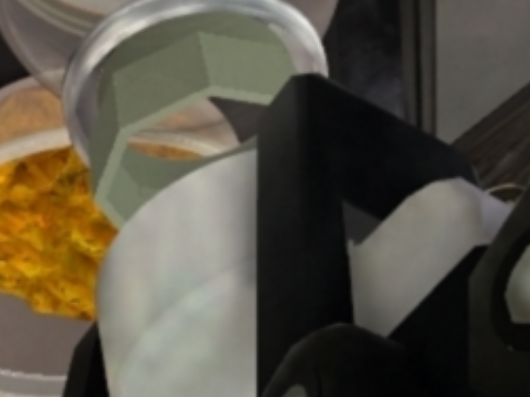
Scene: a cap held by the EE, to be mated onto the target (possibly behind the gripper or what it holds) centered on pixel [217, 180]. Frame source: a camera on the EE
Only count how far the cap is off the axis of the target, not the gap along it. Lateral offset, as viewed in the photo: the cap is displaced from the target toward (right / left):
Right
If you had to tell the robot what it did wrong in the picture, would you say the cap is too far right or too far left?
I'd say it's too far right.
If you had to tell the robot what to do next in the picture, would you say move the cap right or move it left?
I'd say move it left.
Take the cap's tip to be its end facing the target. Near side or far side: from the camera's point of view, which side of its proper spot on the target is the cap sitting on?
Near side
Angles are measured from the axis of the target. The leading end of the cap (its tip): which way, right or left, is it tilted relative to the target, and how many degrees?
Left, 4°
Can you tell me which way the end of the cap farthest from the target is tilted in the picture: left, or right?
Right
